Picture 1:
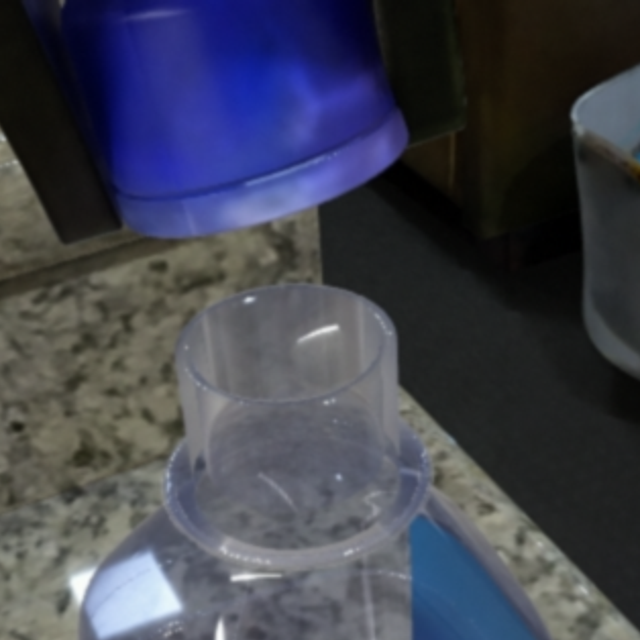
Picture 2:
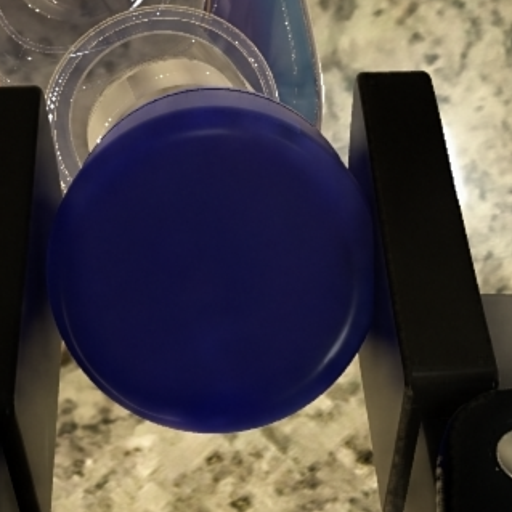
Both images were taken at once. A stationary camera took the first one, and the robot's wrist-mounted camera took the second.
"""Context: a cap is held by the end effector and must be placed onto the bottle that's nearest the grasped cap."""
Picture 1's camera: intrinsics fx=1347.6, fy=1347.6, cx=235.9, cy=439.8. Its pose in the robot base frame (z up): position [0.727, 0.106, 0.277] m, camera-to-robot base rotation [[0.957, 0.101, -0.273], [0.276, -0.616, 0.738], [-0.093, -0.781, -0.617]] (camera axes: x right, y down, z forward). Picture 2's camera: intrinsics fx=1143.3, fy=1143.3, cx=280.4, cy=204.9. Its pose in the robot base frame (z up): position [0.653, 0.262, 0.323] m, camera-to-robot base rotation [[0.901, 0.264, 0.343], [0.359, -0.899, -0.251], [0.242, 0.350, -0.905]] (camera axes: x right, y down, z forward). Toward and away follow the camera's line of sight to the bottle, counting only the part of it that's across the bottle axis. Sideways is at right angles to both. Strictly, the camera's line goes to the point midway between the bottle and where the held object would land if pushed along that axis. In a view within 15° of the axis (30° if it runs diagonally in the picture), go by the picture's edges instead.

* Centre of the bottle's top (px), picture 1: (284, 343)
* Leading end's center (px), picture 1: (264, 176)
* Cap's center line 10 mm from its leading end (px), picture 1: (237, 83)
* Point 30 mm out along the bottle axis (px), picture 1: (263, 94)
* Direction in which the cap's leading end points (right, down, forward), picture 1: [0.28, 0.85, 0.44]
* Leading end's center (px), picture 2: (214, 229)
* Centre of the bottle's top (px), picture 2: (186, 169)
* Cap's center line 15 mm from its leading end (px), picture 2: (215, 259)
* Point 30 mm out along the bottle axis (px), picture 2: (237, 266)
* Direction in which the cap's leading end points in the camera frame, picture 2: [-0.06, -0.17, 0.98]
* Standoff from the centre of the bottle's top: 20.8 mm
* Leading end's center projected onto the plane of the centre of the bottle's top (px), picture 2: (182, 167)
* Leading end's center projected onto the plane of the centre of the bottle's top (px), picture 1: (279, 342)

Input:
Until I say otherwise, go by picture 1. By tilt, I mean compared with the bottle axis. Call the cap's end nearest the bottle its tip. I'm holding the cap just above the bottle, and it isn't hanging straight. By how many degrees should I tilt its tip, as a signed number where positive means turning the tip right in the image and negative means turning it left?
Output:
-11°

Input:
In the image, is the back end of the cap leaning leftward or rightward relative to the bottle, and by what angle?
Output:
Leftward, 11°

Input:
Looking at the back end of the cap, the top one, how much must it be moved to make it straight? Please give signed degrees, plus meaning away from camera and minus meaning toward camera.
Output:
-11°

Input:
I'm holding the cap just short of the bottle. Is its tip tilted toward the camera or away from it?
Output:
Toward the camera.

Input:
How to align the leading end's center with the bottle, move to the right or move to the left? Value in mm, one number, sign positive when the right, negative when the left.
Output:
0.6

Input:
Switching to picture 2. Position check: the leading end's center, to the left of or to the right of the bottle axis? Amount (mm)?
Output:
Left, 0.4 mm
